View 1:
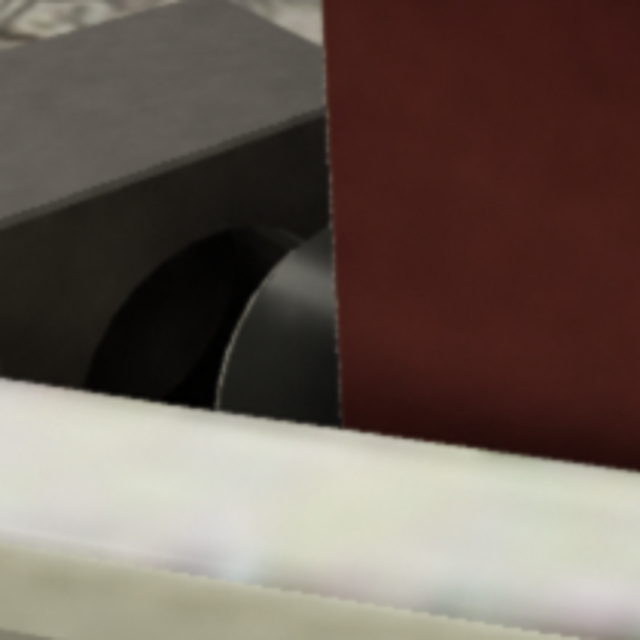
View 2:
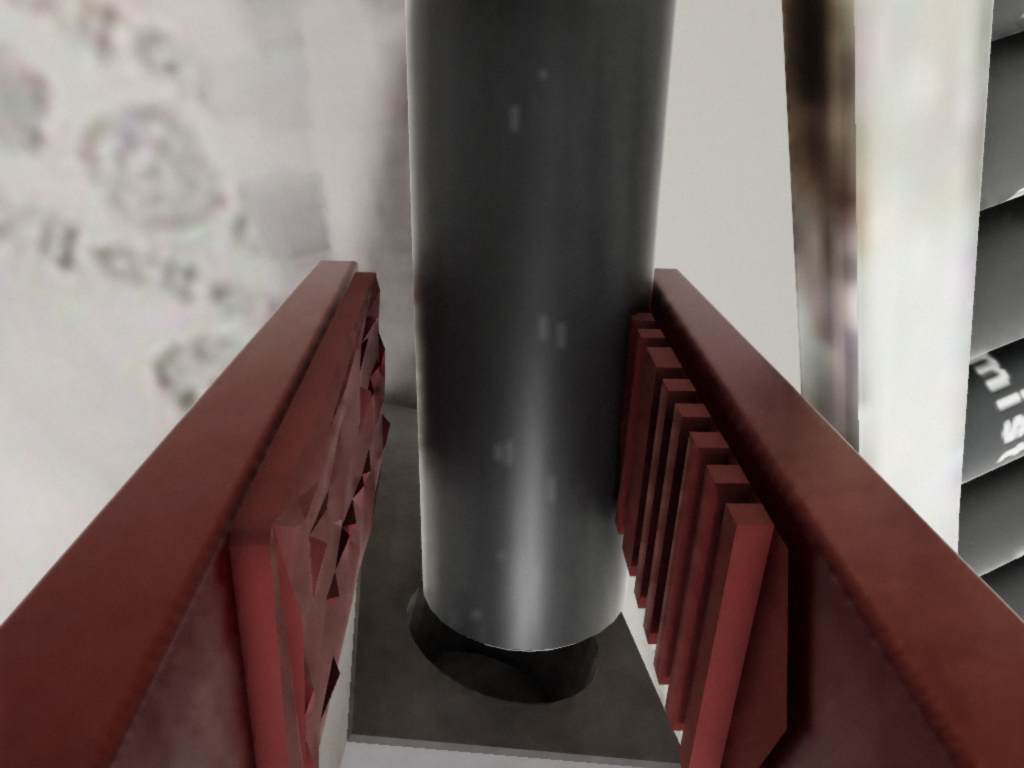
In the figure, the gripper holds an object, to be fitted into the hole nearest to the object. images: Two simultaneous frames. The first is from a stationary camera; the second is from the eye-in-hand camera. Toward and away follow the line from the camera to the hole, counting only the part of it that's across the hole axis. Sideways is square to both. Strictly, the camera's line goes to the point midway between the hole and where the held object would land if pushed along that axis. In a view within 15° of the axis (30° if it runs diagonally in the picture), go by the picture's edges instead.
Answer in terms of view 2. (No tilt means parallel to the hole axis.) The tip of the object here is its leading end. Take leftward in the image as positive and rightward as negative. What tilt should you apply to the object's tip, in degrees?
13.6°
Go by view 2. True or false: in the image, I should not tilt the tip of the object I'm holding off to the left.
False
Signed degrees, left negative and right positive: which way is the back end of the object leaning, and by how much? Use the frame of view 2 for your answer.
-13.6°
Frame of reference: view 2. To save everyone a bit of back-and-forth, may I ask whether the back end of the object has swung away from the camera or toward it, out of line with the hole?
Toward
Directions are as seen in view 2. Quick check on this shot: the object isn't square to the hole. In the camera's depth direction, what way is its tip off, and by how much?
Away from the camera, 4.6°
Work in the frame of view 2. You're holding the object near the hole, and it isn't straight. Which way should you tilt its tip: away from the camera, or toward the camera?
toward
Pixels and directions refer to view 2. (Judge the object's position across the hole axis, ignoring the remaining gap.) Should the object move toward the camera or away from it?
away
